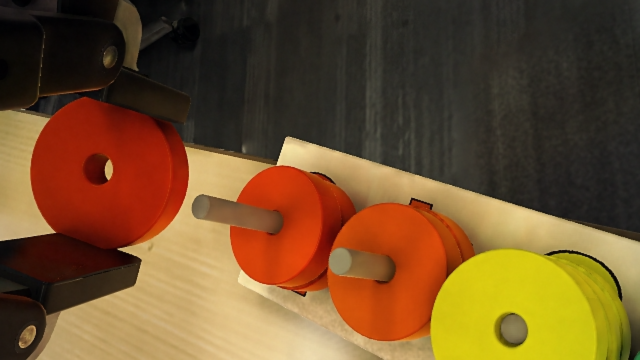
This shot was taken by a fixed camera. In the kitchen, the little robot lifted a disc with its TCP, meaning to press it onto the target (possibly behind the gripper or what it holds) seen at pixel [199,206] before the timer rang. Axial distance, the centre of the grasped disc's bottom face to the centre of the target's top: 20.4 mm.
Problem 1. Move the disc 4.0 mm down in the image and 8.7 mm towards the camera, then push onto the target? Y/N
No. Tilt the disc's rear end 6° up in the image and 26° away from the camera, pivoting on its leading end. Then make that move, and push it straight on.
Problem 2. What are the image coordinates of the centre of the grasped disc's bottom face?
(120, 173)
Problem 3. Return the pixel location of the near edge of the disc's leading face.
(189, 183)
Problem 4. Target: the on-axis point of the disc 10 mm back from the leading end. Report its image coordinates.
(99, 172)
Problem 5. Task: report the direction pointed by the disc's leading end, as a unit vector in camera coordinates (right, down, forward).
[0.19, 0.00, 0.98]
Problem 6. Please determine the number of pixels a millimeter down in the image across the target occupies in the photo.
3.8
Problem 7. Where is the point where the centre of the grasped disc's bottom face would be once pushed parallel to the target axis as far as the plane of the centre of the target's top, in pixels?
(181, 187)
